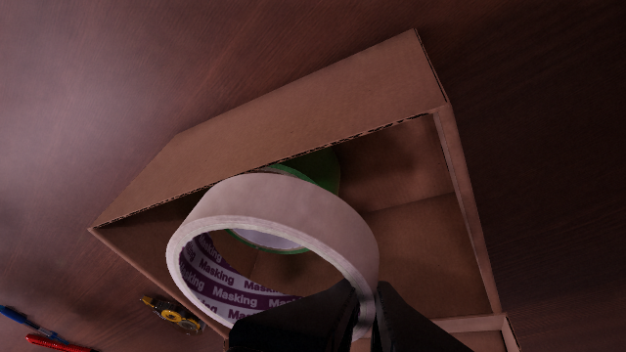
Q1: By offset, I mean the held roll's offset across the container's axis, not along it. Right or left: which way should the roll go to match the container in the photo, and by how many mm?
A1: Right, 6 mm

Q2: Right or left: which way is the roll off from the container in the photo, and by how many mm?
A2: Left, 6 mm

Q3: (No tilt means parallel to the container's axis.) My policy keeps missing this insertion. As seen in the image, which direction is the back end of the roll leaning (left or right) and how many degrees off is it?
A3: Left, 5 degrees

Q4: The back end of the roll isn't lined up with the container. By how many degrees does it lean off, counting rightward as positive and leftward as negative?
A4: -5°

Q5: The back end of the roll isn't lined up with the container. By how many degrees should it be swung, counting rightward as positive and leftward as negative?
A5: +5°

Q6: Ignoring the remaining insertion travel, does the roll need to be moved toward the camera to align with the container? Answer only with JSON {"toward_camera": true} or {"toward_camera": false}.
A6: {"toward_camera": false}
